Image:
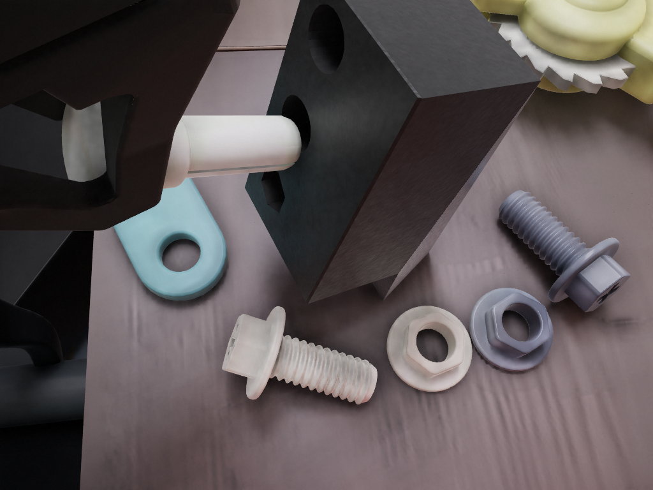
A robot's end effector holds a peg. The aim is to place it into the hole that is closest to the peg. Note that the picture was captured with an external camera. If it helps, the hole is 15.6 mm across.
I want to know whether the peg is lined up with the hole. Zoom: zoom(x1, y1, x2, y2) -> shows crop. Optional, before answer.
zoom(80, 0, 330, 250)
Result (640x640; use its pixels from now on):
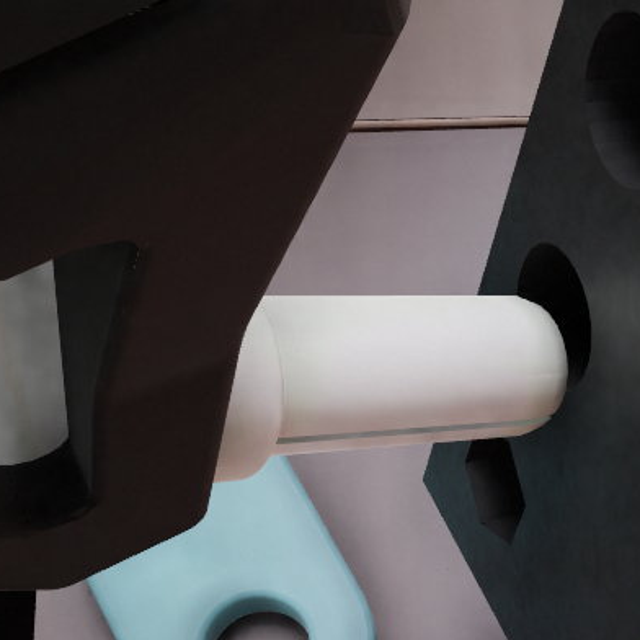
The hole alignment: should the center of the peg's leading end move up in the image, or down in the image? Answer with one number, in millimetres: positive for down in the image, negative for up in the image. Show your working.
Leading end at (533, 365), hole at (552, 318)
Gap along the axis ≈ 3.1 mm
Pushed straight in, it lands at (558, 360)
Its miss has a component of 42.9 px down in the image
Scale that way ≈ 9.5 px/mm
Offset = 42.9 / 9.5 = 4.5 mm
=> -4.5
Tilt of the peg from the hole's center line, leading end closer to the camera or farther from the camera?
farther
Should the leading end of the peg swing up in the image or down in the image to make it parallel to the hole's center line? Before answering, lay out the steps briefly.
Leading end at (533, 365)
50 mm back along its center line: (78, 384)
If it were straight, that would be at (52, 448)
The difference has a component of 59.0 px up in the image
At about 11.68 px/mm, that's 59.0 / 11.68 = 5.1 mm
Its rear end leans asin(5.1 / 50) = 6° that way, so its leading end points down in the image
=> up
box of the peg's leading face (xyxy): [493, 299, 575, 429]
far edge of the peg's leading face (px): (493, 369)
